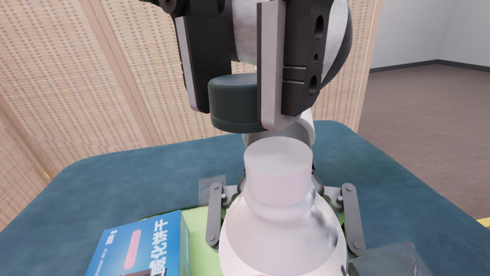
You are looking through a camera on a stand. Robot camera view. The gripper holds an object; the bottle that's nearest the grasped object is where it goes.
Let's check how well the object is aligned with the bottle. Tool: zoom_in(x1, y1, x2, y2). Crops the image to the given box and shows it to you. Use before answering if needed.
zoom_in(150, 0, 350, 200)
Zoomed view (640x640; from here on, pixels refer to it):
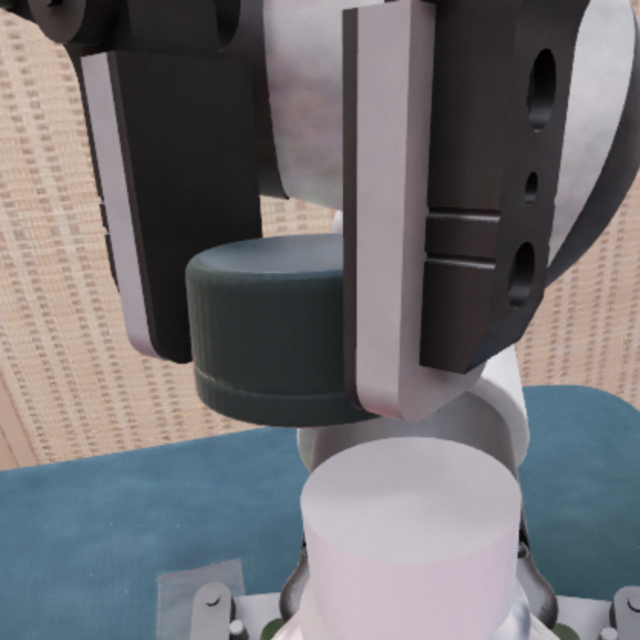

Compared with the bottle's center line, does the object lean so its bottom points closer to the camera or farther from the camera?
closer

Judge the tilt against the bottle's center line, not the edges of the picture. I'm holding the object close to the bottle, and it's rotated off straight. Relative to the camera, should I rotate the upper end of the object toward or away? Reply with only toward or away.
toward

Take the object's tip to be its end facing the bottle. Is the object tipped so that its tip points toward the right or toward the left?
Its tip points toward the left.

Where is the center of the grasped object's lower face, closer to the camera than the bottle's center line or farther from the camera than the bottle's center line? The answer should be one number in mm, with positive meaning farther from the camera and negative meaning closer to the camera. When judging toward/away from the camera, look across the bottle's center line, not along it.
14

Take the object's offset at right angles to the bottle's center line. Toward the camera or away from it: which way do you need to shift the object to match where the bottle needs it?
Toward
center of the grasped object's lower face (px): x=312, y=382
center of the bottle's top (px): x=407, y=490
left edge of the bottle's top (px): x=299, y=496
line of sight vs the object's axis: 70°
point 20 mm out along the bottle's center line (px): x=404, y=338
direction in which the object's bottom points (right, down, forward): [0.05, 0.90, 0.43]

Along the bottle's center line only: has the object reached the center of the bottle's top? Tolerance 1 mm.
no
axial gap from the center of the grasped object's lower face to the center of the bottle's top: 9 mm
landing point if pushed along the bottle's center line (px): x=318, y=440
